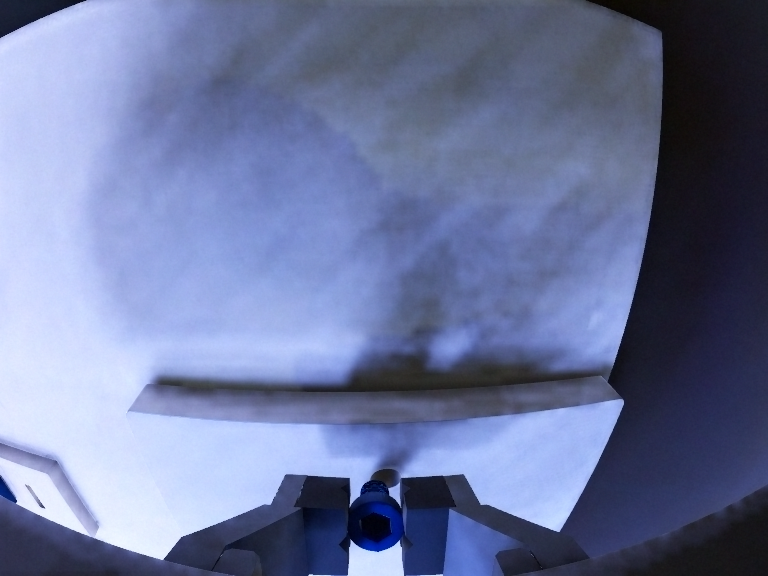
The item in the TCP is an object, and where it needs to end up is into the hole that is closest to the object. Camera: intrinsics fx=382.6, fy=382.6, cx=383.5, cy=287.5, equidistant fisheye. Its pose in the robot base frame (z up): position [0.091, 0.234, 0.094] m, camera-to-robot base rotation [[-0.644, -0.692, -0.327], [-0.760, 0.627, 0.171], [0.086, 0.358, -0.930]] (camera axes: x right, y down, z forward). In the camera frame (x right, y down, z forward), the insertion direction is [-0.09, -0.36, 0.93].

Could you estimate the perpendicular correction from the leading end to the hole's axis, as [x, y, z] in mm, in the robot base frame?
[-1.1, -3.7, 0.0]
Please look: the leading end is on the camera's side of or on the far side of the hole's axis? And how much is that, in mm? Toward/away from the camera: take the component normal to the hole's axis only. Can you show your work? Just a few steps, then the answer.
Leading end at (374, 492), hole at (386, 479)
Gap along the axis ≈ 3.5 mm
Pushed straight in, it lands at (373, 483)
Its miss has a component of 2.8 px away from the camera
Scale that way ≈ 2.13 px/mm
Offset = 2.8 / 2.13 = 1.3 mm
=> far side, 1.3 mm
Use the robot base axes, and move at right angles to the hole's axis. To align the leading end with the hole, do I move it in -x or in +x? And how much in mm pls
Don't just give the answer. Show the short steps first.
Move right ≈ 3.7 mm, along [-0.60, -0.80, 0.00]
Move away from the camera ≈ -1.3 mm, along [-0.80, 0.60, 0.00]
x: 3.7 × -0.6 + -1.3 × -0.8 = -1.2 mm
=> -x, 1.2 mm
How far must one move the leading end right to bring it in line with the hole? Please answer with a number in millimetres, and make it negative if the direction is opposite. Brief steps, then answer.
Leading end at (374, 492), hole at (386, 479)
Gap along the axis ≈ 3.5 mm
Pushed straight in, it lands at (373, 483)
Its miss has a component of 12.7 px left
Scale that way ≈ 3.46 px/mm
Offset = 12.7 / 3.46 = 3.7 mm
=> 3.7
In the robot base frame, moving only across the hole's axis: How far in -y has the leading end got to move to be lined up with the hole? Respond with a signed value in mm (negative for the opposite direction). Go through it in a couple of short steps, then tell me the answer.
Move right ≈ 3.7 mm, along [-0.60, -0.80, 0.00]
Move away from the camera ≈ -1.3 mm, along [-0.80, 0.60, 0.00]
y: 3.7 × -0.8 + -1.3 × 0.6 = -3.7 mm
=> 3.7
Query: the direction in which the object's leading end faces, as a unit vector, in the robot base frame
[-0.46, 0.34, -0.82]
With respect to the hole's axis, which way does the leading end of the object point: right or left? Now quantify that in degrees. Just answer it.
0°
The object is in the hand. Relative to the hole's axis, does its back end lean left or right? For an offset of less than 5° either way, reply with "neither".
neither
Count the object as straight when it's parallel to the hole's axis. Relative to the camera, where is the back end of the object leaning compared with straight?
Toward the camera
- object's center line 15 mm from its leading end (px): (375, 508)
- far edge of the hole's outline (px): (386, 488)
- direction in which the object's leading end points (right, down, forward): [-0.03, 0.24, 0.97]
